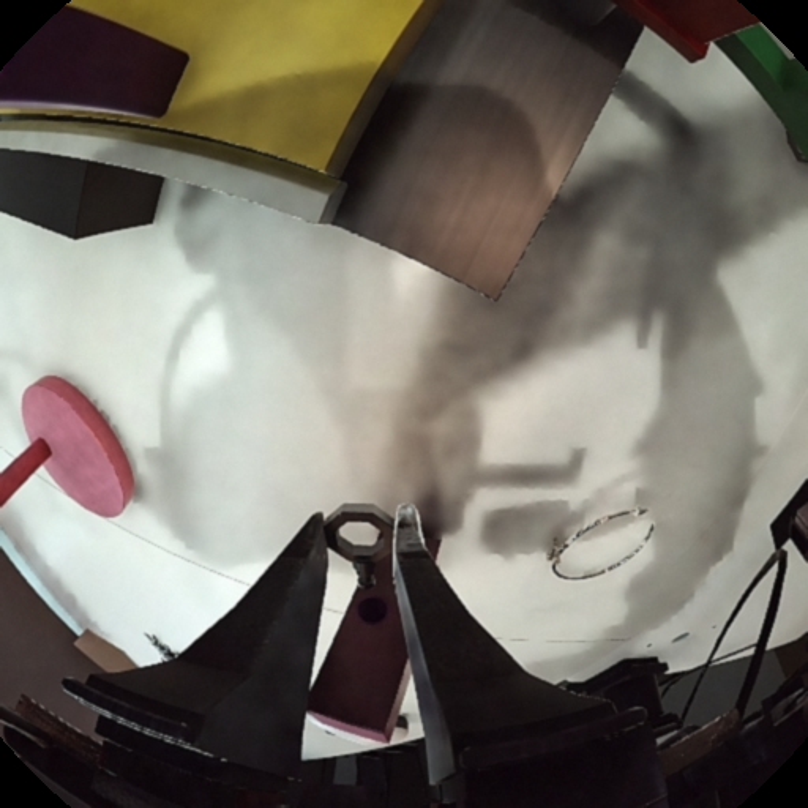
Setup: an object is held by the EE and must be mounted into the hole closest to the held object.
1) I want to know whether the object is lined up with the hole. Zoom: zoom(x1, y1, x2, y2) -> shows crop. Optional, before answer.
zoom(290, 500, 450, 660)
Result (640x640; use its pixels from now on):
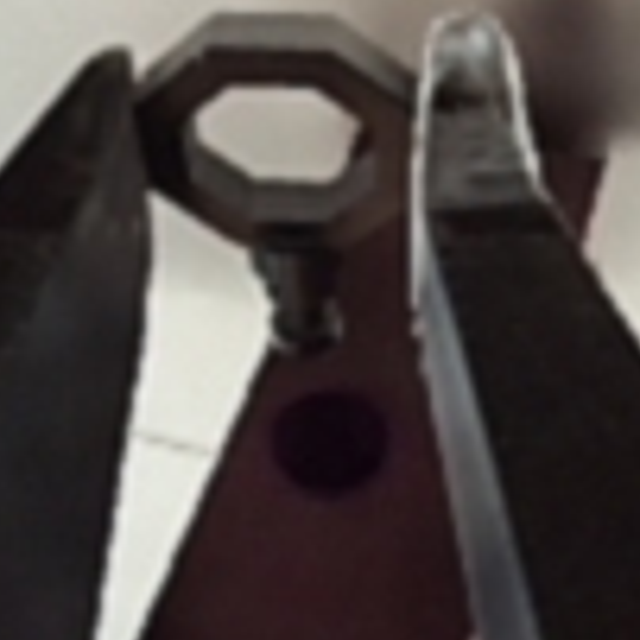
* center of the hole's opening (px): (329, 439)
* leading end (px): (307, 347)
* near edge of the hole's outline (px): (339, 490)
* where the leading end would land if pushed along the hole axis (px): (312, 370)
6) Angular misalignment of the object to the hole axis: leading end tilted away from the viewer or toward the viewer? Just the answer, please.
toward
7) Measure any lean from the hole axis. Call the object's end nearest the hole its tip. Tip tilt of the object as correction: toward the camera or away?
As correction, the tip should be tilted 6° away from the camera.
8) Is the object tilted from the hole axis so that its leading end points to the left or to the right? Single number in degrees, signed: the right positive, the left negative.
-2
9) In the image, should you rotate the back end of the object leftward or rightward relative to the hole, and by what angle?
Leftward, 2°
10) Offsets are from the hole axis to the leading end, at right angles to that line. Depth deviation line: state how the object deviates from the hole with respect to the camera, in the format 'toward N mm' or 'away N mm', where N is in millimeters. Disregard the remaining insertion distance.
away 7.4 mm
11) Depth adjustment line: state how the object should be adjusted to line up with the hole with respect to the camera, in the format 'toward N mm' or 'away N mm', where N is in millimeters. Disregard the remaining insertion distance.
toward 7.4 mm
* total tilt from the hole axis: 7 degrees
